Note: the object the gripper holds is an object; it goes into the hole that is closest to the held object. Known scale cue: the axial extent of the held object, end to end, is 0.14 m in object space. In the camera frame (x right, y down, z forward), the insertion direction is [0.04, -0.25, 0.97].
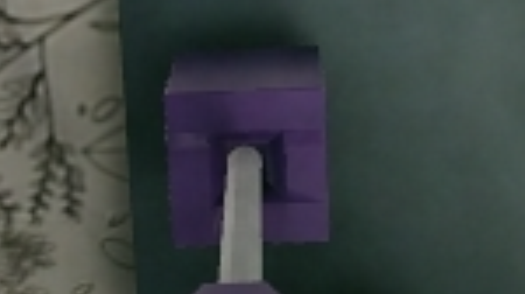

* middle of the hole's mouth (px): (247, 168)
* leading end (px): (244, 158)
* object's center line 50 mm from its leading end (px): (241, 253)
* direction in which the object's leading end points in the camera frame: [0.03, -0.24, 0.97]
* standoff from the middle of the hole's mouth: 4.6 mm
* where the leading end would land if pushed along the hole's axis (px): (245, 151)
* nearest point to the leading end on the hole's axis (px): (247, 175)
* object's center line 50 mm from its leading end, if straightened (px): (238, 257)

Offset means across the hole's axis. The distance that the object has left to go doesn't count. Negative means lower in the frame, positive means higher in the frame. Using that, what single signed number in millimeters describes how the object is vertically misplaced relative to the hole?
+2.8 mm

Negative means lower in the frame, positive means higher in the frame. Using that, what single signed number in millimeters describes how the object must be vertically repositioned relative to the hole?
-2.8 mm

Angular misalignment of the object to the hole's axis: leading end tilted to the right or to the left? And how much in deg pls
0°

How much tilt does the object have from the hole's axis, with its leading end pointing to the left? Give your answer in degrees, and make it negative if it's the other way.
0

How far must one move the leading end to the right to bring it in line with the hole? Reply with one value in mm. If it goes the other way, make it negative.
0.4

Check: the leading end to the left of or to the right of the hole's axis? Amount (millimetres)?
left, 0.4 mm
